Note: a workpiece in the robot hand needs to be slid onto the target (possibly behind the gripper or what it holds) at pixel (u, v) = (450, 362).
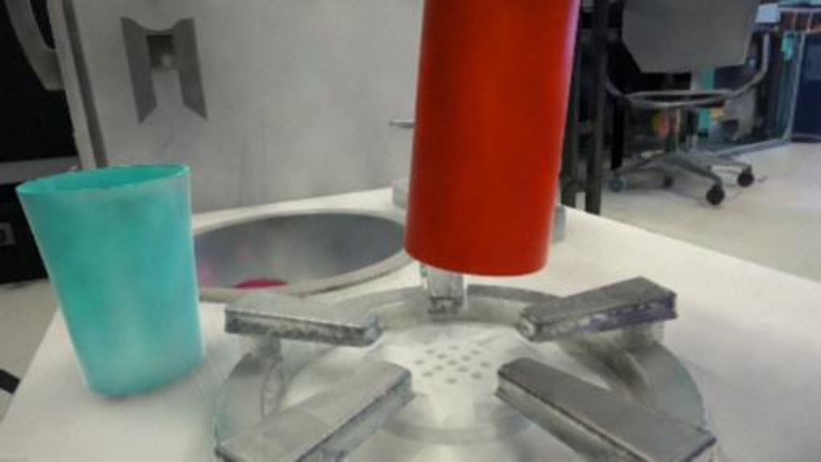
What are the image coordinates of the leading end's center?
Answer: (474, 256)
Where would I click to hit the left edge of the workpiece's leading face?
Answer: (403, 249)
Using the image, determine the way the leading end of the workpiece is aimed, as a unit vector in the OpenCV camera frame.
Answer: [-0.08, 0.97, 0.22]
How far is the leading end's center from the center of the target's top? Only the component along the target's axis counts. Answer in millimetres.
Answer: 35.5 mm
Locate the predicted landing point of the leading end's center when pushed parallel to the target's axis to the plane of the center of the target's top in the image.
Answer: (477, 382)
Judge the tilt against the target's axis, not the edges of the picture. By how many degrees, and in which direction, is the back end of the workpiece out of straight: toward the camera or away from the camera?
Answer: 4°, away from the camera
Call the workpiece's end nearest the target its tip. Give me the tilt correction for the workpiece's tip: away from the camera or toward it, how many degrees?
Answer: Away from the camera, 4°
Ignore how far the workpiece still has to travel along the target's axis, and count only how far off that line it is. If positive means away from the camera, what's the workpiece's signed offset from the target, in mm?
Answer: -10.7 mm
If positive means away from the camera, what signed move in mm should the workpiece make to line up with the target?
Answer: +10.7 mm
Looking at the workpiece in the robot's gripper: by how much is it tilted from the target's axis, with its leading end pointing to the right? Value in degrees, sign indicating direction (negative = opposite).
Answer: -7
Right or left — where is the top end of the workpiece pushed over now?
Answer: It is pushed over to the right.
